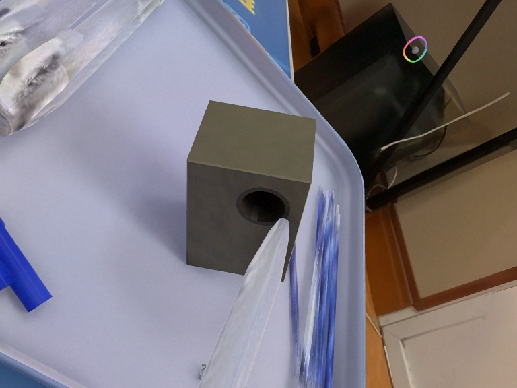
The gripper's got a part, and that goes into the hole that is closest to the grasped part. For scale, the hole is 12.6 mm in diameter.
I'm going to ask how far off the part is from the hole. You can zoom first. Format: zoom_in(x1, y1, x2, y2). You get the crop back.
zoom_in(200, 170, 390, 360)
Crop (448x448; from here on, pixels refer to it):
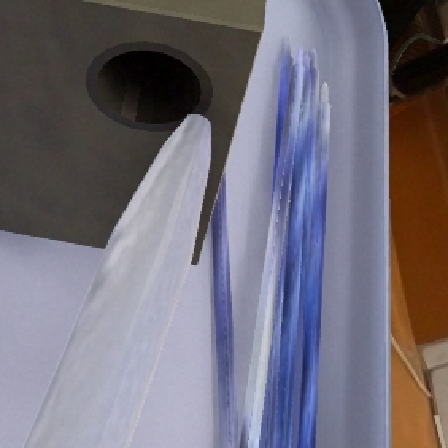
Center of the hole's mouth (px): (148, 88)
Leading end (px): (198, 122)
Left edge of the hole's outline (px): (96, 80)
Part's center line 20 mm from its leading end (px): (146, 261)
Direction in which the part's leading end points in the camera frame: [0.32, -0.73, 0.60]
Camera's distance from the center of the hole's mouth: 12.6 cm
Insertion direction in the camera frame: [0.13, -0.69, 0.71]
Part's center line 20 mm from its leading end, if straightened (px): (181, 258)
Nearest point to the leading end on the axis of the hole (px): (148, 92)
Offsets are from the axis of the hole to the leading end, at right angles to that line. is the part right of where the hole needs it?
yes
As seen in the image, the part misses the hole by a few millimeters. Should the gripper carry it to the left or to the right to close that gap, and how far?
To the left, 6.5 mm
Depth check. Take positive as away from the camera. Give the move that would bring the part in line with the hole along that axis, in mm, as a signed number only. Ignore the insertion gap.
-3.9
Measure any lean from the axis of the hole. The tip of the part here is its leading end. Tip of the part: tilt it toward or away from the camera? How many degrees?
Away, 7°
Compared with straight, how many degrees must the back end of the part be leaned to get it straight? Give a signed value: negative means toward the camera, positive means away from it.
-7°
